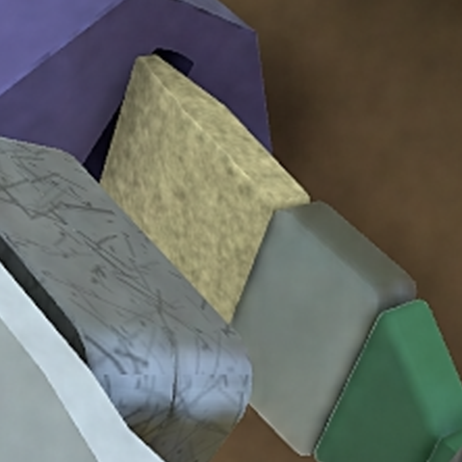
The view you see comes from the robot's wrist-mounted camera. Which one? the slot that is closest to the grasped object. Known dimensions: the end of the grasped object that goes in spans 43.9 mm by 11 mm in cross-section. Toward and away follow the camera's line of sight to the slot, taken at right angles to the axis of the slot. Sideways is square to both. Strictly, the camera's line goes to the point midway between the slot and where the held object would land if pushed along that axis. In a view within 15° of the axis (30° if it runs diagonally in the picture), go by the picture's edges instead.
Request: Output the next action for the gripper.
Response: Turn the grasped object 20.2° clockwise, as seen from its rear end. Then guide it straight in.

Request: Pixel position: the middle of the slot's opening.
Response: (118, 146)

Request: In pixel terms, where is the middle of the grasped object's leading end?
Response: (118, 146)

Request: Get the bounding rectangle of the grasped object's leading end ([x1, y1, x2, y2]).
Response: [83, 51, 157, 234]

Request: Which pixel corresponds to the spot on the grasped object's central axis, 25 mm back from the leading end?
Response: (193, 217)

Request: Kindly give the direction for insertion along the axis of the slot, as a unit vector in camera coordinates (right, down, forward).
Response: [-0.66, -0.61, 0.45]

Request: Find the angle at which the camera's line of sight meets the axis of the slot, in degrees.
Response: 52.0

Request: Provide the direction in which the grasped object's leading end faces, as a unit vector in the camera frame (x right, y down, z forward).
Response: [-0.67, -0.59, 0.45]

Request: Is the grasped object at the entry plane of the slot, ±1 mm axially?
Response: yes

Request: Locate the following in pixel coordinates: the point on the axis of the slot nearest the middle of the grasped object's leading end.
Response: (120, 147)

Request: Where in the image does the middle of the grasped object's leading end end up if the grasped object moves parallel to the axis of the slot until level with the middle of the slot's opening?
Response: (117, 145)
